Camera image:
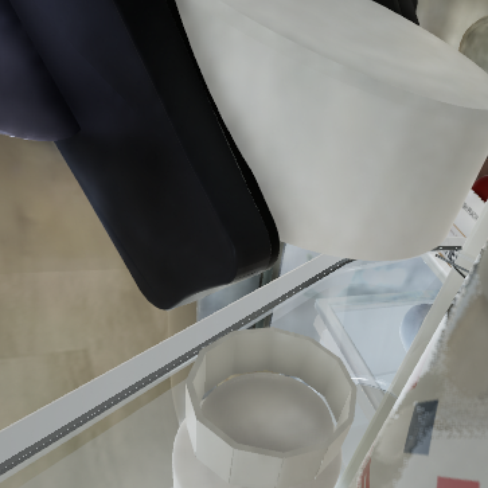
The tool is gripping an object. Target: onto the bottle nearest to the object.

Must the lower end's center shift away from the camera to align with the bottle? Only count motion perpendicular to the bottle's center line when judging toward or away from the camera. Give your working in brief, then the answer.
Lower end at (316, 169), bottle at (278, 385)
Gap along the axis ≈ 49.2 mm
Pushed straight on, it lands at (271, 377)
Its miss has a component of 6.1 px away from the camera
Scale that way ≈ 3.33 px/mm
Offset = 6.1 / 3.33 = 1.8 mm
So: no

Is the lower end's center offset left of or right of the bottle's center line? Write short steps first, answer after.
Lower end at (316, 169), bottle at (278, 385)
Gap along the axis ≈ 49.2 mm
Pushed straight on, it lands at (271, 377)
Its miss has a component of 8.5 px left
Scale that way ≈ 4.5 px/mm
Offset = 8.5 / 4.5 = 1.9 mm
So: left

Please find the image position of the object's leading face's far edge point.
(329, 119)

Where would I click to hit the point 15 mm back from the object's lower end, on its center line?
(344, 54)

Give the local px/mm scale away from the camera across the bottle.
3.4

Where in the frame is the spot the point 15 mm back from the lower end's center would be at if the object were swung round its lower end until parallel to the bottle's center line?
(341, 53)

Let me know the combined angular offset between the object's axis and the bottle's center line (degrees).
1°
